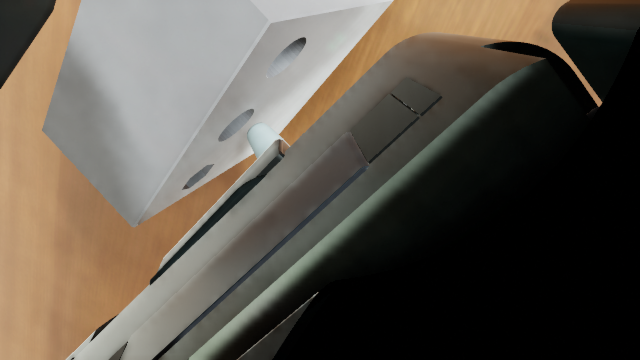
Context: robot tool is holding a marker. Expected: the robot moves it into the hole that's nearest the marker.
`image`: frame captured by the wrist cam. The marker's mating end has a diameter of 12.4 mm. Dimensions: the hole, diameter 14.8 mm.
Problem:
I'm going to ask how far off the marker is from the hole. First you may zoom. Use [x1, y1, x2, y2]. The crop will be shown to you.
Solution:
[190, 60, 290, 160]
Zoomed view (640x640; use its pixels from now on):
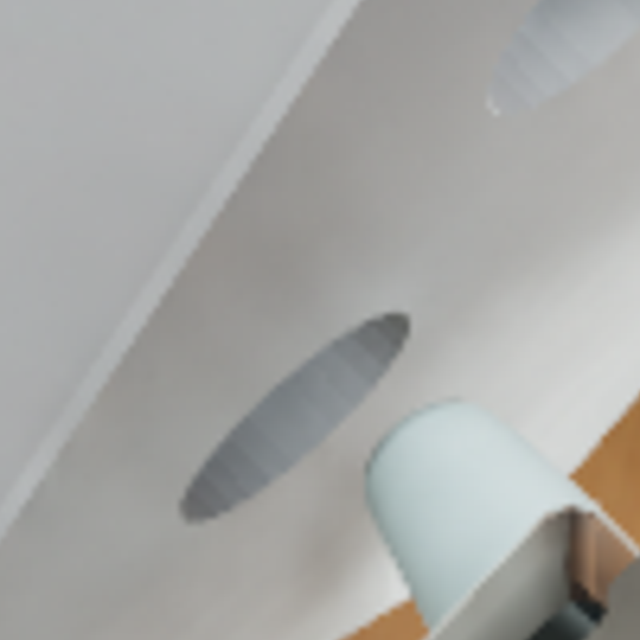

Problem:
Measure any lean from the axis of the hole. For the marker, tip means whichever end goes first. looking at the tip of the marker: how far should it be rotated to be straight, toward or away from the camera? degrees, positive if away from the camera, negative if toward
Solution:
-19°

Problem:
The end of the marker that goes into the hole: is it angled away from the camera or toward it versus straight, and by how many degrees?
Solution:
Away from the camera, 19°

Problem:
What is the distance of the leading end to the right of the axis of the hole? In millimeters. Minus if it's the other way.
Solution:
3.5

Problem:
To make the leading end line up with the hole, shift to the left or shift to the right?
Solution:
left

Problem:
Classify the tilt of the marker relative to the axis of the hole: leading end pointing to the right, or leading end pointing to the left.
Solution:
right

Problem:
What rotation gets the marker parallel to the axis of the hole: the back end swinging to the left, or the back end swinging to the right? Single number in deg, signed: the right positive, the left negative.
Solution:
5

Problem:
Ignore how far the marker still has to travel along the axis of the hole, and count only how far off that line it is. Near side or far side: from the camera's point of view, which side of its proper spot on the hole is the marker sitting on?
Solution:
Far side
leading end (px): (416, 440)
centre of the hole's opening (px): (297, 418)
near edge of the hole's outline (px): (269, 392)
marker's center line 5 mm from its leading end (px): (469, 511)
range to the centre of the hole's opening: 13.4 cm
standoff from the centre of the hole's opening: 4.0 mm
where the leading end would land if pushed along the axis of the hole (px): (361, 382)
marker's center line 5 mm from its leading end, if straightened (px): (483, 513)
